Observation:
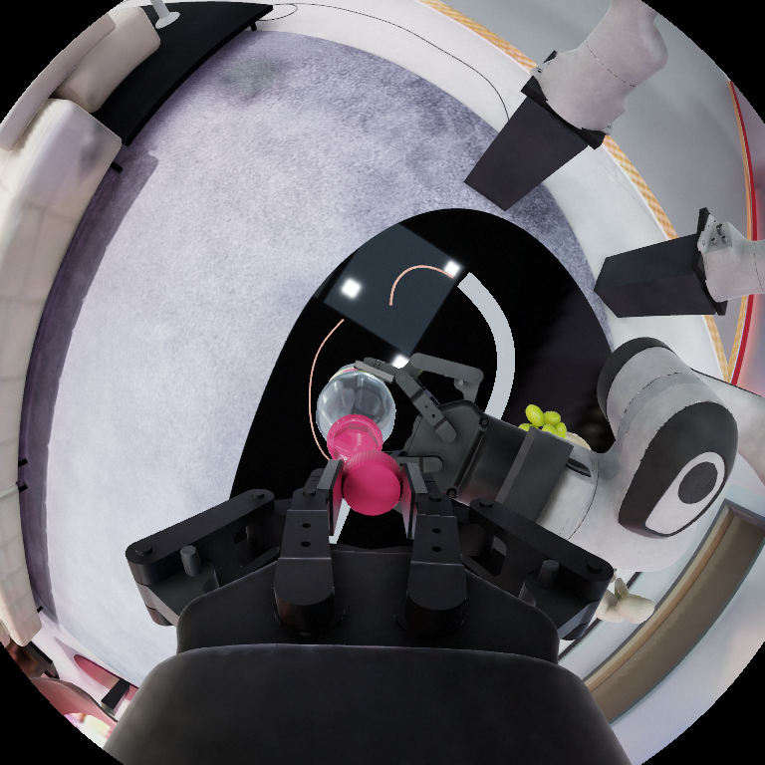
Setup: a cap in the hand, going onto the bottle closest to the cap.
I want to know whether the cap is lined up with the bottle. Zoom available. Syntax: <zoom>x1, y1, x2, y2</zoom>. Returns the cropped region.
<zoom>310, 420, 460, 570</zoom>
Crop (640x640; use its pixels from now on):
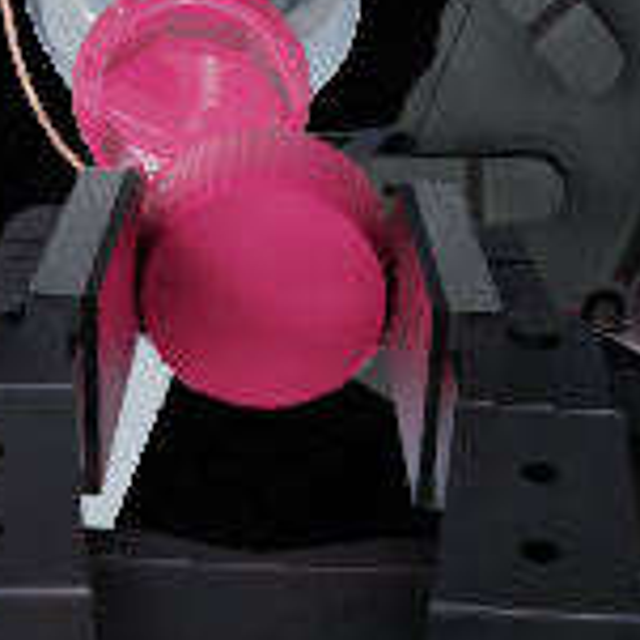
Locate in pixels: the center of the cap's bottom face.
(266, 245)
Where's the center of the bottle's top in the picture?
(191, 134)
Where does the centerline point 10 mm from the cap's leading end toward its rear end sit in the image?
(264, 279)
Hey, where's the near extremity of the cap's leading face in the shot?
(259, 127)
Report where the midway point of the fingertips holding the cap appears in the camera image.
(265, 276)
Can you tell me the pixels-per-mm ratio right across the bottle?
8.3
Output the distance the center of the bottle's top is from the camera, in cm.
16.5 cm
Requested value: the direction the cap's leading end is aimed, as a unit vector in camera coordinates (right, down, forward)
[-0.01, -0.11, 0.99]
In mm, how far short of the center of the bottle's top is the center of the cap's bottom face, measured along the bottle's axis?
3.9 mm
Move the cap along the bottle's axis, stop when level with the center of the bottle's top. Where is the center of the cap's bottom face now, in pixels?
(264, 232)
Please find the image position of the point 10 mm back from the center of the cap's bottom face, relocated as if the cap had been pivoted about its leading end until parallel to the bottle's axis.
(270, 281)
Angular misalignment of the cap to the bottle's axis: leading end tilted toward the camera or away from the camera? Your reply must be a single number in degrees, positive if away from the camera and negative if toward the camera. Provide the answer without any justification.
1
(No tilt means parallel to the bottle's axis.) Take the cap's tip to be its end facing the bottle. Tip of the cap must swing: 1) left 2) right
1
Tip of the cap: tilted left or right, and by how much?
Right by 4°
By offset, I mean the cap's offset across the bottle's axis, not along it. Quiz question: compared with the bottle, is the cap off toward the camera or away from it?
Away from it
